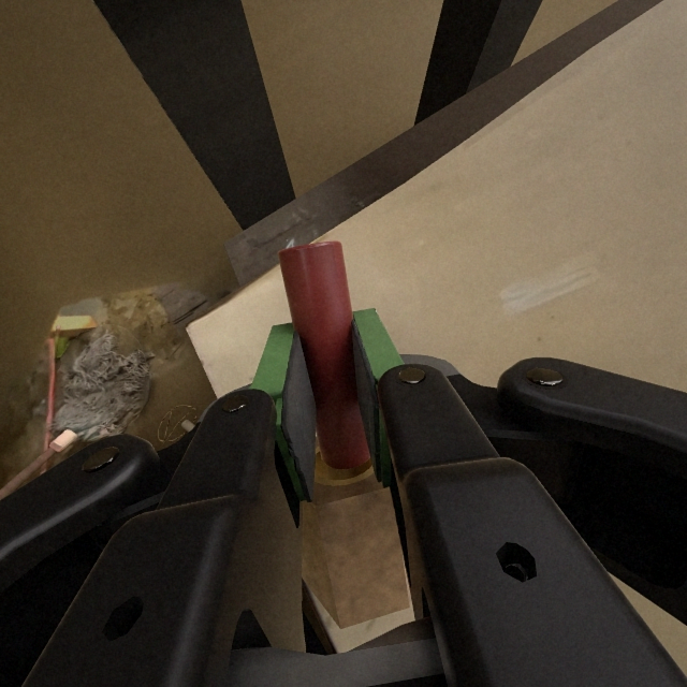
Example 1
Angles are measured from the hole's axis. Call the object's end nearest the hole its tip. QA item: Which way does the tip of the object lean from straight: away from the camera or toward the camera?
The tip leans 4° away from the camera.

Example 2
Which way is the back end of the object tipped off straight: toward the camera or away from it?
The back end is tipped toward the camera.

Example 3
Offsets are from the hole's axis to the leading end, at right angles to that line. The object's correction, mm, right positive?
-2 mm

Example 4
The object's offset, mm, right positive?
2 mm
